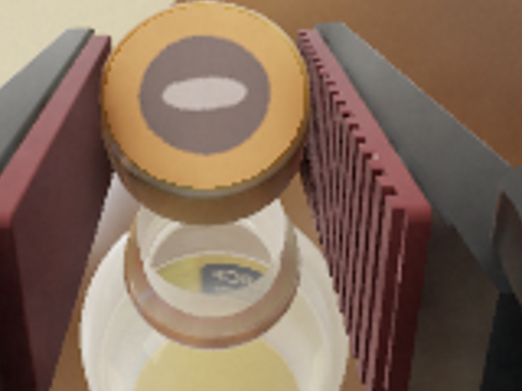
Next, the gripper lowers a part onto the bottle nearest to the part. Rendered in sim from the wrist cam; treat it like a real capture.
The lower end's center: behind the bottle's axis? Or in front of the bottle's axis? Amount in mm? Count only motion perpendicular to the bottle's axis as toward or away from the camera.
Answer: behind, 10 mm
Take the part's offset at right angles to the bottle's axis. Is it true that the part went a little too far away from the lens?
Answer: Yes
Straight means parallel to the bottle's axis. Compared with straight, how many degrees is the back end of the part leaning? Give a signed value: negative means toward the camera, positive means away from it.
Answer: -9.5°
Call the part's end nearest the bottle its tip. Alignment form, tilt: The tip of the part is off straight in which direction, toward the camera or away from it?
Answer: The tip is off straight by 9.5° away from the camera.
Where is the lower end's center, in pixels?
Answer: [205, 131]
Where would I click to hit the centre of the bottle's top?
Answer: [211, 251]
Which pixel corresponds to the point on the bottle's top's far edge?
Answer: [209, 174]
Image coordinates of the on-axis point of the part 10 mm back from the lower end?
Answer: [204, 104]
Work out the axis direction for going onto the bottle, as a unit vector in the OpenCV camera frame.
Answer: [0.03, 0.44, 0.90]
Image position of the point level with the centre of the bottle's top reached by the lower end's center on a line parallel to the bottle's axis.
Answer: [208, 203]
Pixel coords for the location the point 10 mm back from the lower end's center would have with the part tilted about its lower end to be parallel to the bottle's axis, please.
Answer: [204, 94]
